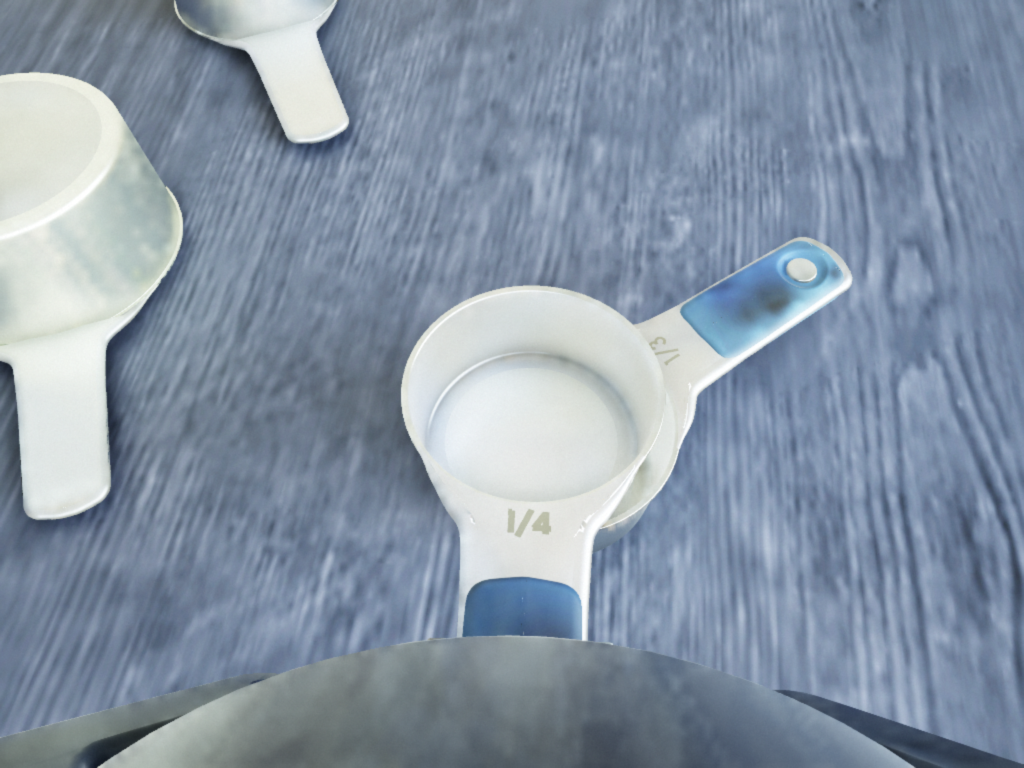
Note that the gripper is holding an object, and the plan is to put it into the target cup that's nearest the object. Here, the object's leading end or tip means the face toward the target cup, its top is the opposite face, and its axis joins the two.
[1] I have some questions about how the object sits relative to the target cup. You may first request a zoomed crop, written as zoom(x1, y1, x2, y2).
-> zoom(280, 210, 750, 680)
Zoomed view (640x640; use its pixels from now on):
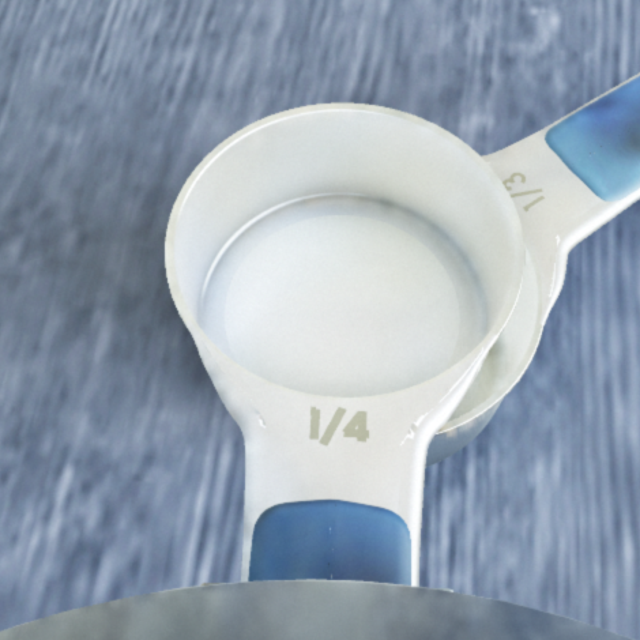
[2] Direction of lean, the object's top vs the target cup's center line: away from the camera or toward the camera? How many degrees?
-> 1° away
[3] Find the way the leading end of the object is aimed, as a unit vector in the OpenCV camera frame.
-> [0.00, 0.55, 0.84]
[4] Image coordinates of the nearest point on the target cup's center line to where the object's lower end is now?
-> [381, 257]
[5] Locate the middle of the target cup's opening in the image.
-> [379, 286]
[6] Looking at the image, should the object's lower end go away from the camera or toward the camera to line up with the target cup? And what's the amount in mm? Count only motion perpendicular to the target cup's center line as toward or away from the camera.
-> 12.7 mm away
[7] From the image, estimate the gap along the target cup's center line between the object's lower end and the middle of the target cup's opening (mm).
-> 11.4
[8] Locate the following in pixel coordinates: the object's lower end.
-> [341, 314]
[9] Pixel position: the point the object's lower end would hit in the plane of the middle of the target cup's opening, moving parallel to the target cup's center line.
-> [341, 342]
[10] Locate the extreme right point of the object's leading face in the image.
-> [489, 320]
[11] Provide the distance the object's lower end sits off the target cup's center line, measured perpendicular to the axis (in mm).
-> 14.5
